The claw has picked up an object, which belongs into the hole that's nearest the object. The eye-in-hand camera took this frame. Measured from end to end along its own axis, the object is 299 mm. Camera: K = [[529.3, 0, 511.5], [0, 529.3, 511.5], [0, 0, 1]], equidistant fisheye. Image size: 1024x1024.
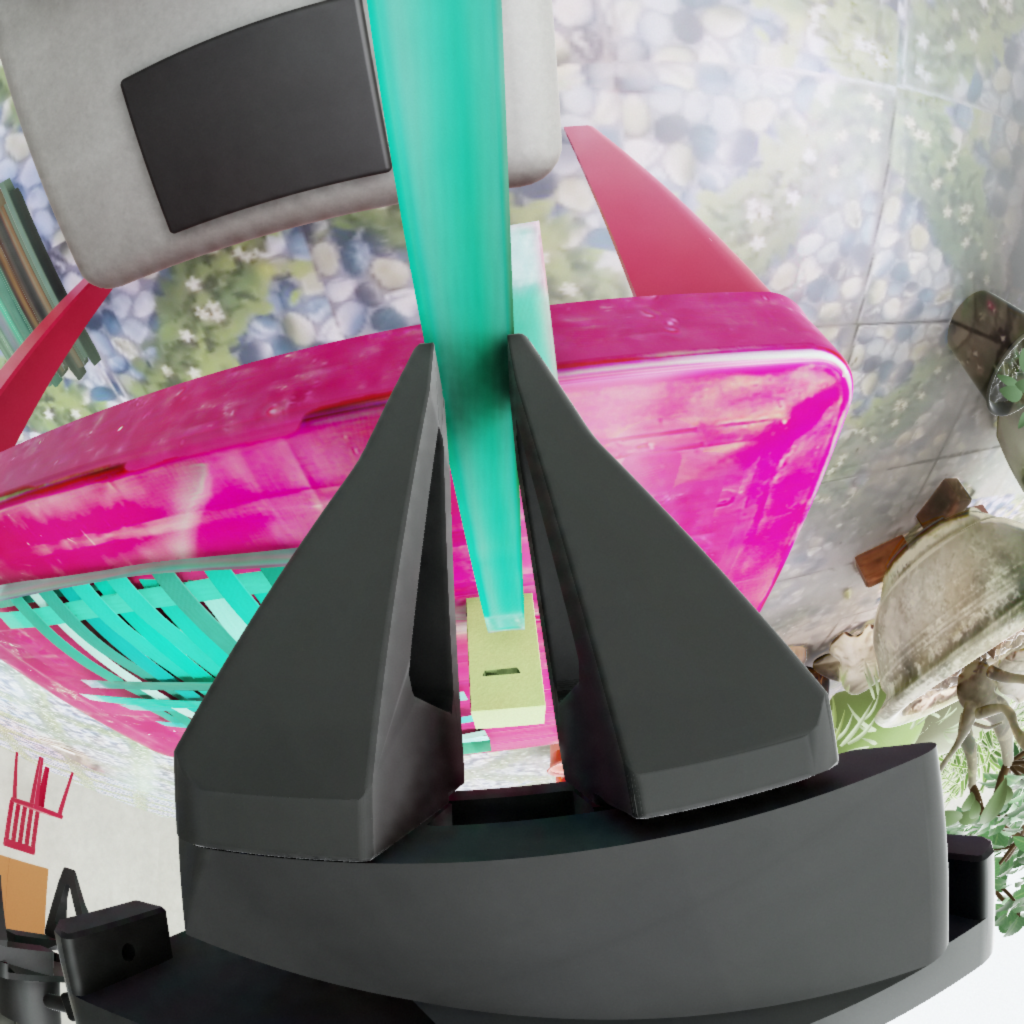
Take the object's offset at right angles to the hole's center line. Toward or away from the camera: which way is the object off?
Away from the camera
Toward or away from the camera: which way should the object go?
Toward the camera
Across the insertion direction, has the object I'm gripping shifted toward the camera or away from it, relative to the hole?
It has shifted away from the camera.
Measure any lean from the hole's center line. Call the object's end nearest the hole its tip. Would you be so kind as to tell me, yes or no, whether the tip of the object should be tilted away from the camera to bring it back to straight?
No
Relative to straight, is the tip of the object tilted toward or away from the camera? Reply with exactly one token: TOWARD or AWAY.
AWAY
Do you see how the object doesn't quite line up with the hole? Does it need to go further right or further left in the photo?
It needs to go further left.
